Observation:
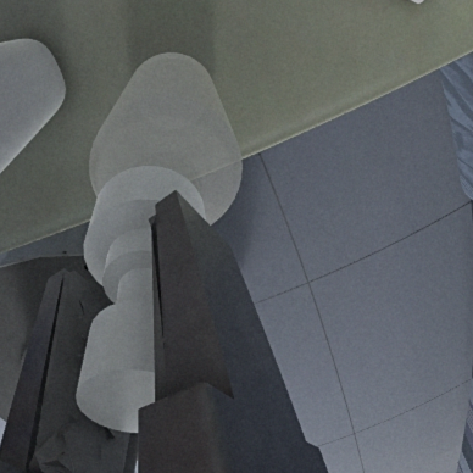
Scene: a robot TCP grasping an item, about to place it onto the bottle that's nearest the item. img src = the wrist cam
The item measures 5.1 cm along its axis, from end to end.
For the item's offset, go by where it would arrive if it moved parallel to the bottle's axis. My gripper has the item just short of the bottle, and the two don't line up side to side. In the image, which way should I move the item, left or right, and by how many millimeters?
Right, 2.7 mm

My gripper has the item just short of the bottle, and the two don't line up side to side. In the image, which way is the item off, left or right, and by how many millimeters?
Left, 2.7 mm

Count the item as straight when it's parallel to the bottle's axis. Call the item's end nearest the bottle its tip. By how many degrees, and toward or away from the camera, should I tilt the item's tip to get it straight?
4 degrees, away from the camera.

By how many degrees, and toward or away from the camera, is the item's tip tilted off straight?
4 degrees, toward the camera.

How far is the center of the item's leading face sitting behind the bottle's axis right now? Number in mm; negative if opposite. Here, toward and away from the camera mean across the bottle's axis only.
-1.9

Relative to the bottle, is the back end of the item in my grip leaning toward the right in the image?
Yes
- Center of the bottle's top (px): x=163, y=189
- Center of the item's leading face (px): x=149, y=214
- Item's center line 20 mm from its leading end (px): x=147, y=271
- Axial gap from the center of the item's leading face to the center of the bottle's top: 18.4 mm
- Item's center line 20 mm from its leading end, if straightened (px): x=141, y=265
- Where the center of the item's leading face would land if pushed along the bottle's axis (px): x=154, y=182
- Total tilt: 5°
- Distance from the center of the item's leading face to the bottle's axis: 3.3 mm
